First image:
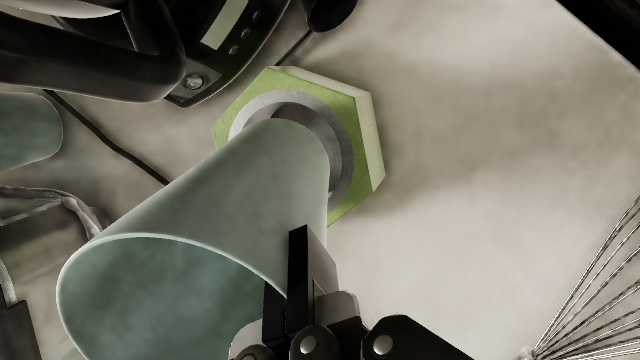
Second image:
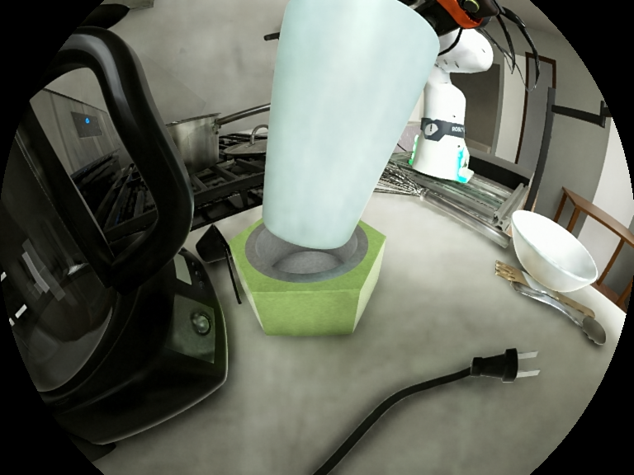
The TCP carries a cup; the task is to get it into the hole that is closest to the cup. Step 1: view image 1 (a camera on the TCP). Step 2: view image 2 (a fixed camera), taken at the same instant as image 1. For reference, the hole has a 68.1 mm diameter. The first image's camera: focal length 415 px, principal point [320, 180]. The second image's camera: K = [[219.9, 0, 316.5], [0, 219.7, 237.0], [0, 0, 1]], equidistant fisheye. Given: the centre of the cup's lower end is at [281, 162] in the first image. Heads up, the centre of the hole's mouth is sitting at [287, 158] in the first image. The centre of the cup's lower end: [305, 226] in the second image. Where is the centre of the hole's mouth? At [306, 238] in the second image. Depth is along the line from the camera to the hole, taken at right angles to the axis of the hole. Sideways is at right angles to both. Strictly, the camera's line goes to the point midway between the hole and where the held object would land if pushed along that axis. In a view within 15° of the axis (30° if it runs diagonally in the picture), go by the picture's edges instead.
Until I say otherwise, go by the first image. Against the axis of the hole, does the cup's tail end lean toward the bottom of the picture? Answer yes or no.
Yes
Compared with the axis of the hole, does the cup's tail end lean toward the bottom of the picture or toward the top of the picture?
Down
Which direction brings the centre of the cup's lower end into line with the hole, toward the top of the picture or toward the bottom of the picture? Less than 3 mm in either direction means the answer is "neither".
neither
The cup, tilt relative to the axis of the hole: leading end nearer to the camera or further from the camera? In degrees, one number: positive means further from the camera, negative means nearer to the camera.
1
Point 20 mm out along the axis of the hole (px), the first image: [273, 166]
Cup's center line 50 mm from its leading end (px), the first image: [256, 209]
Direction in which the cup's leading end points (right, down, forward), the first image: [0.16, -0.49, 0.85]
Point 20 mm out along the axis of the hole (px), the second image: [304, 211]
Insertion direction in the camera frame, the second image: [0.02, 0.83, 0.56]
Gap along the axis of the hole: 9.2 mm
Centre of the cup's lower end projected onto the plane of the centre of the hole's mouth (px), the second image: [306, 238]
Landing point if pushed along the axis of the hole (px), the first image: [287, 159]
